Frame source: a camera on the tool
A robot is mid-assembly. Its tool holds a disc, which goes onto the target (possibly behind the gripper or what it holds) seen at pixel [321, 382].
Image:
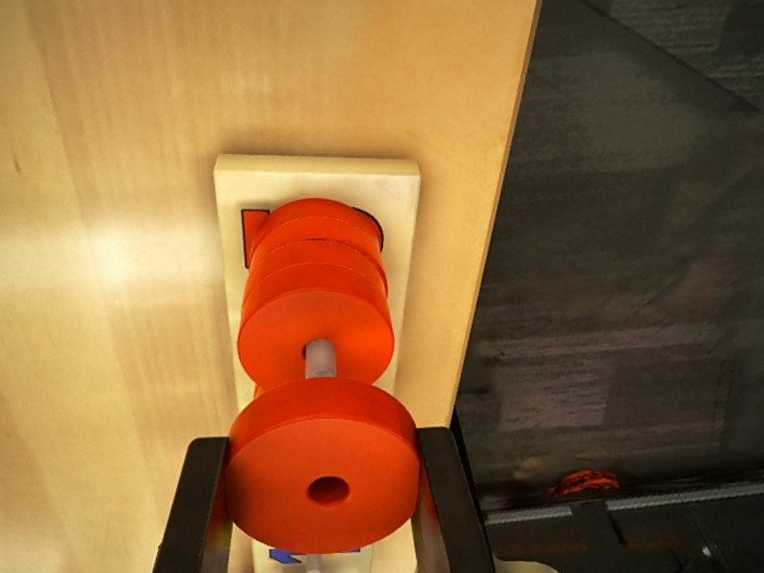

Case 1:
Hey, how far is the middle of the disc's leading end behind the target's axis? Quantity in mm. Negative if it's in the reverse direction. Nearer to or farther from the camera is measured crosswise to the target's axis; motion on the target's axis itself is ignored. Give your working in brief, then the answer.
Leading end at x=324, y=448, target at x=321, y=382
Gap along the axis ≈ 19.7 mm
Pushed straight on, it lands at x=322, y=375
Its miss has a component of 6.6 px toward the viewer
Scale that way ≈ 3.19 px/mm
Offset = 6.6 / 3.19 = 2.1 mm
Answer: -2.1
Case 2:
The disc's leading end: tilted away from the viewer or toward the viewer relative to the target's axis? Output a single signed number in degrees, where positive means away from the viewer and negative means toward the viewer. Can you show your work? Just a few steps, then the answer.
If it were straight, the disc would be seen about 52° from end-on
It's seen about 47° from end-on
Its rear end leans 52 - 47 = 5° toward the viewer, so its leading end points away from the viewer
Answer: +5
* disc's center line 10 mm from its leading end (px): x=324, y=490
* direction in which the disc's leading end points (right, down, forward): [-0.09, -0.52, 0.85]
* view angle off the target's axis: 46°
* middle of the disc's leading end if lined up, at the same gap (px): x=322, y=455
